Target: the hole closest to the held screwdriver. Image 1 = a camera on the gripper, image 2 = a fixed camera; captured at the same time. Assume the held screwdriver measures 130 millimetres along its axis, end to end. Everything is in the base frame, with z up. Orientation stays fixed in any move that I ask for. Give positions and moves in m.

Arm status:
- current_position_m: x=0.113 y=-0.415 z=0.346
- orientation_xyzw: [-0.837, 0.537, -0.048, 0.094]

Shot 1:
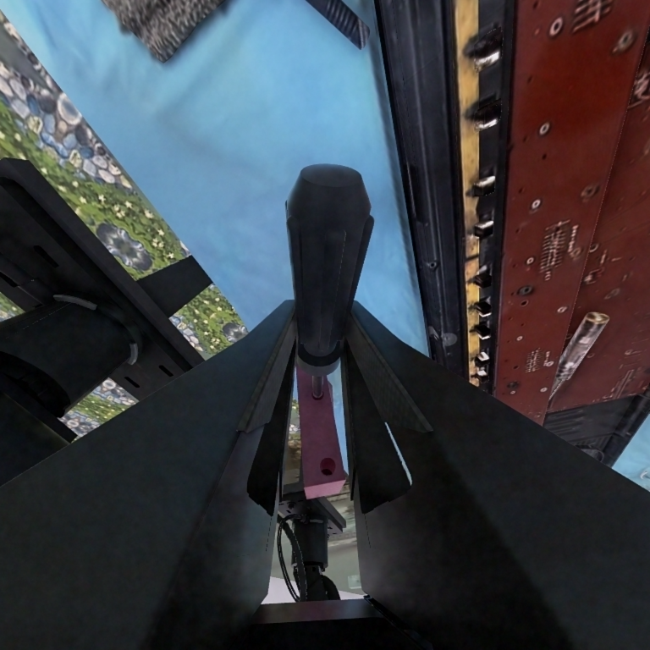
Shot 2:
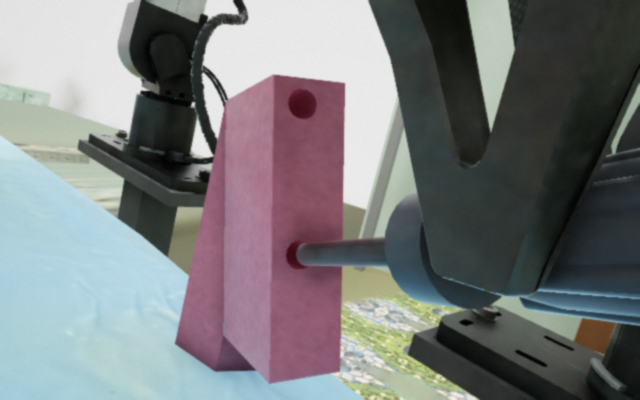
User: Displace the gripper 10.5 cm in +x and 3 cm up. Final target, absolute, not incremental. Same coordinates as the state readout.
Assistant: x=0.218 y=-0.415 z=0.376
